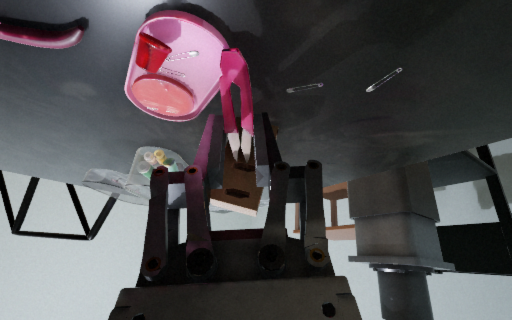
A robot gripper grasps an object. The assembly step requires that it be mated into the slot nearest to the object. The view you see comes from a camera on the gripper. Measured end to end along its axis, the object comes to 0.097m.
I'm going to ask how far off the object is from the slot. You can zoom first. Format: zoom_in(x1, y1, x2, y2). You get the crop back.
zoom_in(180, 80, 280, 180)
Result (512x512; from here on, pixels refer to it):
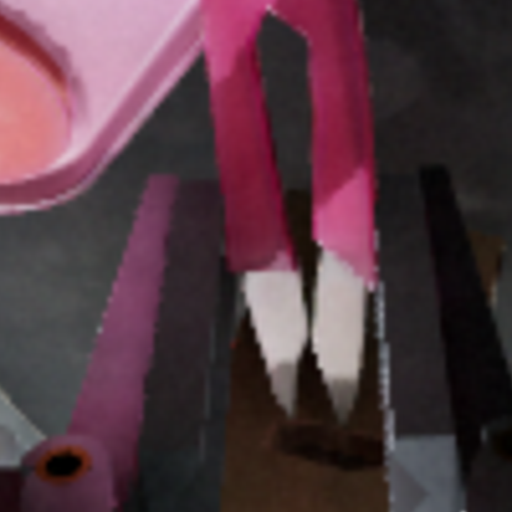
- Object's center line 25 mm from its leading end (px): (308, 309)
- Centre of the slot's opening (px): (333, 446)
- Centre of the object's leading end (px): (318, 426)
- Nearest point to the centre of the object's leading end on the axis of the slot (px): (332, 434)
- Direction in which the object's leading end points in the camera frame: [0.03, 0.77, 0.64]
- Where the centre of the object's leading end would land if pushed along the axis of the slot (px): (320, 438)

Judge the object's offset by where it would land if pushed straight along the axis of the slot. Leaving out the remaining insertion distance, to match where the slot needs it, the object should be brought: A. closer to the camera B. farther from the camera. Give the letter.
A

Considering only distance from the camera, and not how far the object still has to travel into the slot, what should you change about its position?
Move it closer to the camera

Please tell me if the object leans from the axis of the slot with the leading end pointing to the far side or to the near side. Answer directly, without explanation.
Near side

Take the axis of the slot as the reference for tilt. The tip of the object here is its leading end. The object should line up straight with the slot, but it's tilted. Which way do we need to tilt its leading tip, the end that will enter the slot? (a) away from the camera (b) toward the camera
a

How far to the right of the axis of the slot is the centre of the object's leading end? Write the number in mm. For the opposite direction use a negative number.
-2.2

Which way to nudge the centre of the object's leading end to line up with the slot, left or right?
Right
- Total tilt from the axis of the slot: 27°
